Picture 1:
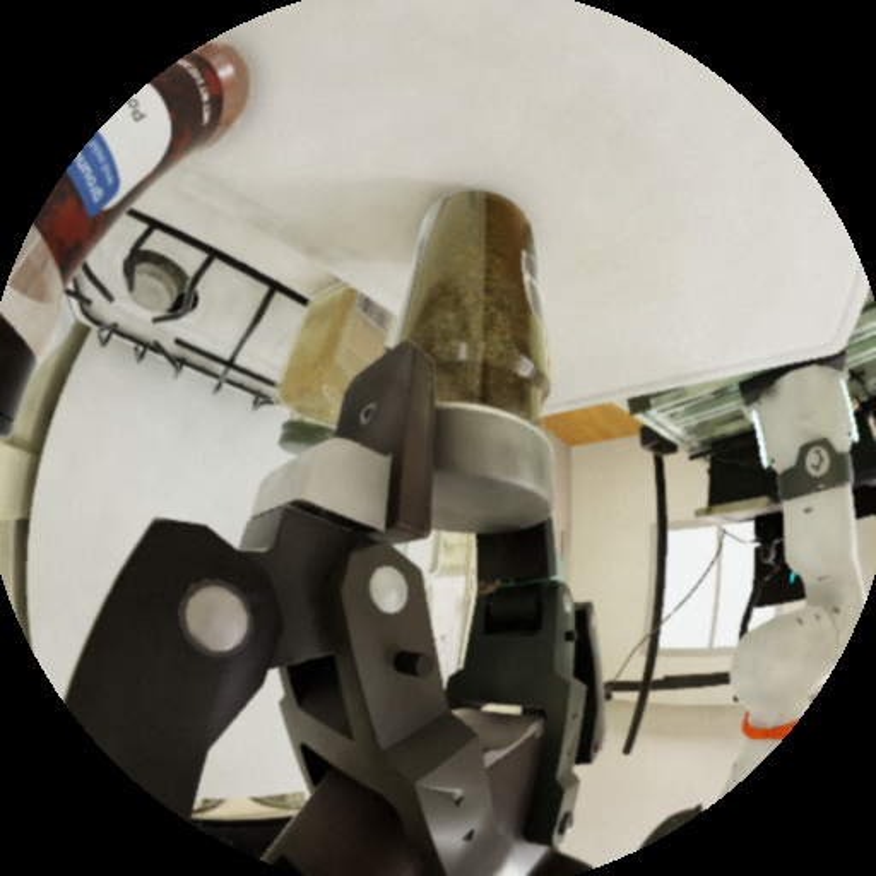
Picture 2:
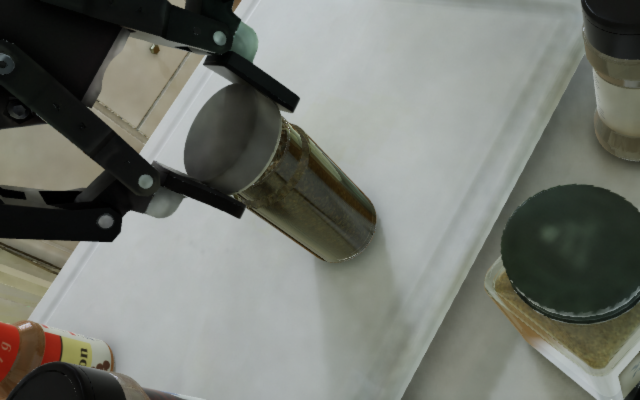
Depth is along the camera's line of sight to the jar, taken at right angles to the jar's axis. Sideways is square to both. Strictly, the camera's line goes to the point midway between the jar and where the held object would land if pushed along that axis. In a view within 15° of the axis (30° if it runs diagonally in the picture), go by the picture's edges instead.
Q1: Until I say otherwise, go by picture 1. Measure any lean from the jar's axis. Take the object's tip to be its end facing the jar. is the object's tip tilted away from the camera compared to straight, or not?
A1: yes
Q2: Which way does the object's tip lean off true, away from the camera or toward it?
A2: Away
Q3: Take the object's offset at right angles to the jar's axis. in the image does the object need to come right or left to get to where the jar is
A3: right
